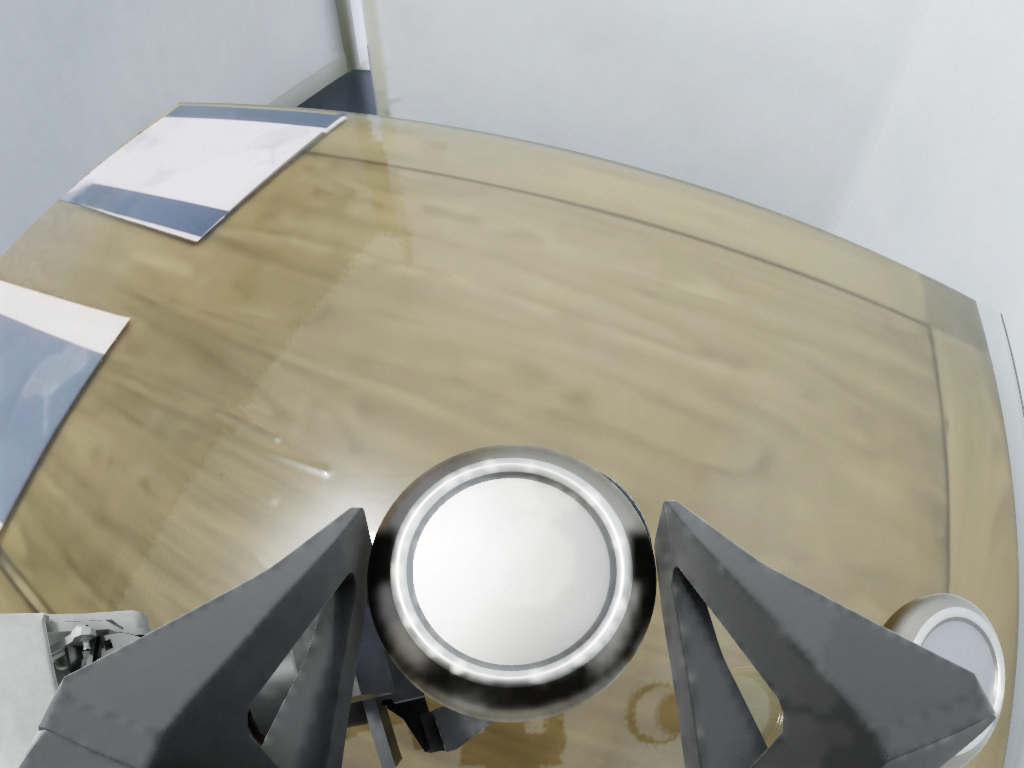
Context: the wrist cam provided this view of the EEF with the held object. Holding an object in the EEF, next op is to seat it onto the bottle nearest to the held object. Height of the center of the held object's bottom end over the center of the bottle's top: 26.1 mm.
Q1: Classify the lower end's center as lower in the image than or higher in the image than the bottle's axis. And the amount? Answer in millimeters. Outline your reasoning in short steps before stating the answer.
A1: Lower end at (511, 580), bottle at (549, 550)
Gap along the axis ≈ 26.1 mm
Pushed straight on, it lands at (511, 602)
Its miss has a component of 51.6 px toward the bottom of the picture
Scale that way ≈ 3.47 px/mm
Offset = 51.6 / 3.47 = 14.9 mm
=> Lower, 14.9 mm

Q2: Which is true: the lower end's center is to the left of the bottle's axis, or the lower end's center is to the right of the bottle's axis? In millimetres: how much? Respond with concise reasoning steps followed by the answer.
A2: Lower end at (511, 580), bottle at (549, 550)
Gap along the axis ≈ 26.1 mm
Pushed straight on, it lands at (511, 602)
Its miss has a component of 38.9 px left
Scale that way ≈ 3.65 px/mm
Offset = 38.9 / 3.65 = 10.7 mm
=> Left, 10.7 mm

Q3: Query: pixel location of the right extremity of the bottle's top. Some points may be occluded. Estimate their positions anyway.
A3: (653, 547)

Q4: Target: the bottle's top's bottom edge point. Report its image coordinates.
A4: (552, 656)

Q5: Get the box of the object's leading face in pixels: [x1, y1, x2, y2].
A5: [371, 455, 652, 721]

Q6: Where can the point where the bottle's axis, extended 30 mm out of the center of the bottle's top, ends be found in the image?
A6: (558, 513)

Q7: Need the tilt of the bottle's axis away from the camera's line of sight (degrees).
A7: 17 degrees

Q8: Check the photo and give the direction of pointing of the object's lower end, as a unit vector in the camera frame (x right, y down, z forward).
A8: [0.01, 0.57, 0.82]

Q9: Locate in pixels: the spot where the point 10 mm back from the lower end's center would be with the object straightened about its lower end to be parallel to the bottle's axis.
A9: (511, 569)
